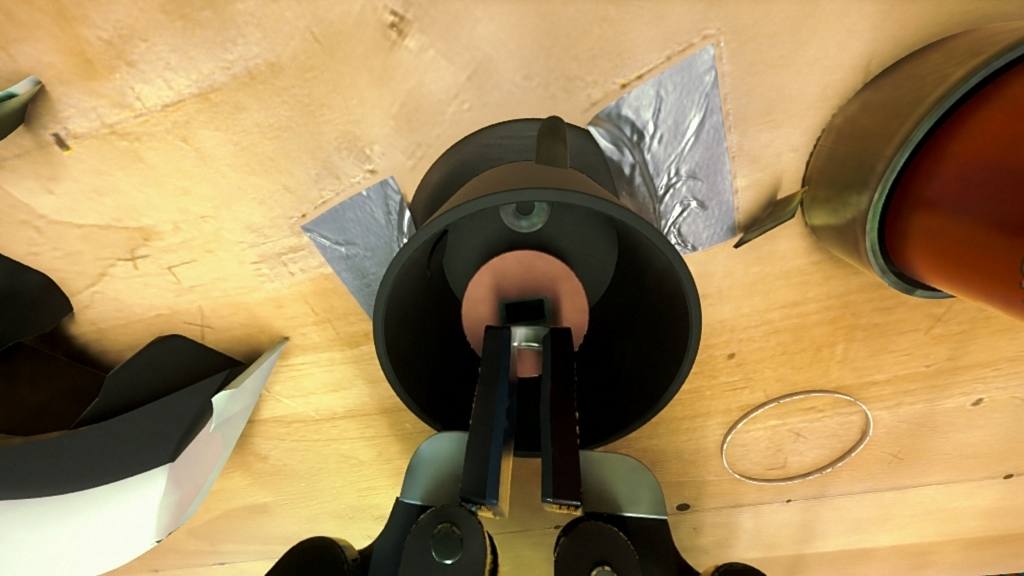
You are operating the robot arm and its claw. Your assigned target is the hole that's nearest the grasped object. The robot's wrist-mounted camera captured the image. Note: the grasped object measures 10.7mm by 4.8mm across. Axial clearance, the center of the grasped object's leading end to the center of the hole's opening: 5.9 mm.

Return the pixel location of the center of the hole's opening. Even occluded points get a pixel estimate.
[524, 313]
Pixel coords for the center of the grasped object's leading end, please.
[533, 342]
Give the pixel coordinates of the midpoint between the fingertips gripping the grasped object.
[530, 346]
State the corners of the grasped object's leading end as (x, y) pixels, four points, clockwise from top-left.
[519, 333], [548, 335], [548, 351], [518, 349]
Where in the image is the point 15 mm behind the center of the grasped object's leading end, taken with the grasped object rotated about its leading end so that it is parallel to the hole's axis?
[534, 351]
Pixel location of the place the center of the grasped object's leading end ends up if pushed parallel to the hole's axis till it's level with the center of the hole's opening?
[533, 339]
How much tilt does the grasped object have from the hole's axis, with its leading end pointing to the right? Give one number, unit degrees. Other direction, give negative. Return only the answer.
3.1
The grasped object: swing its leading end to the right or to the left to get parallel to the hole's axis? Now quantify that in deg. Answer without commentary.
3.1° left
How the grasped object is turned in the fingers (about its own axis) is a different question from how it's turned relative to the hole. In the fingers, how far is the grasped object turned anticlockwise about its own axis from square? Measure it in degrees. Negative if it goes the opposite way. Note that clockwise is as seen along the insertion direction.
-2.5
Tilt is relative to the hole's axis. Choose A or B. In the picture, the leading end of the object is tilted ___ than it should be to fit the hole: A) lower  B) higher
A
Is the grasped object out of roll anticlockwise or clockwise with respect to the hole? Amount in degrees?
10.5° clockwise
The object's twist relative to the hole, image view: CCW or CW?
CW
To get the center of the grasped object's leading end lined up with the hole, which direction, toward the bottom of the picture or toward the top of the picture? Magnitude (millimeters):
9 mm up
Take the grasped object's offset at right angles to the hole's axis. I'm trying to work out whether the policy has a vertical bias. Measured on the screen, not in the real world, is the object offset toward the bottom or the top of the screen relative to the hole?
Bottom
